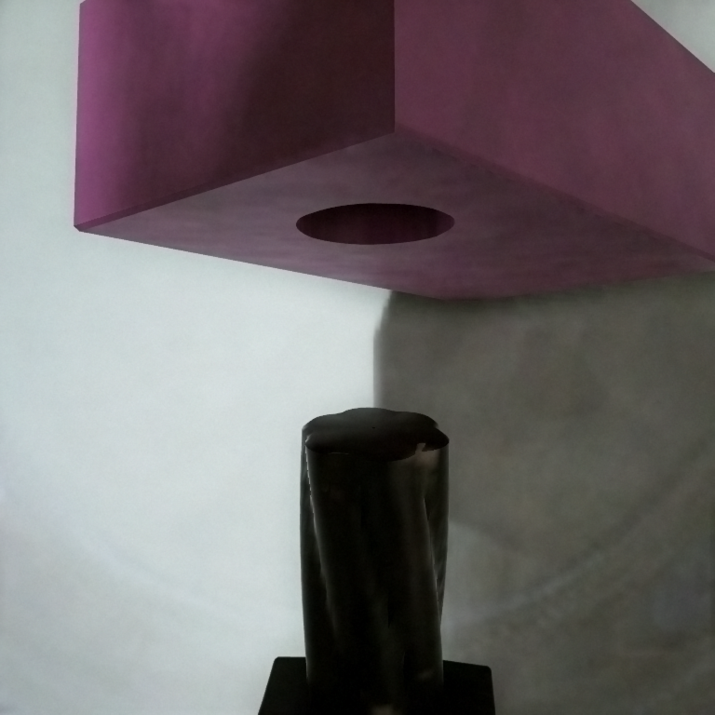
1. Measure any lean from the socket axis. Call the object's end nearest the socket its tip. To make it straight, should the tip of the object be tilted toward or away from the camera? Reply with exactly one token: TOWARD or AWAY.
AWAY
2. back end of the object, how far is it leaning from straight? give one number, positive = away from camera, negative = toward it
+18°
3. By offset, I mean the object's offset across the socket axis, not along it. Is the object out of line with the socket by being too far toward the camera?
Yes
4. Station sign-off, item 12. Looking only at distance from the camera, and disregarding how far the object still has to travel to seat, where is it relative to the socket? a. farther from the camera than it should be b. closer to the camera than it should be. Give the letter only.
b
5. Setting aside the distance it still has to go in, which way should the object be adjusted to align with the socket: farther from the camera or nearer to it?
Farther
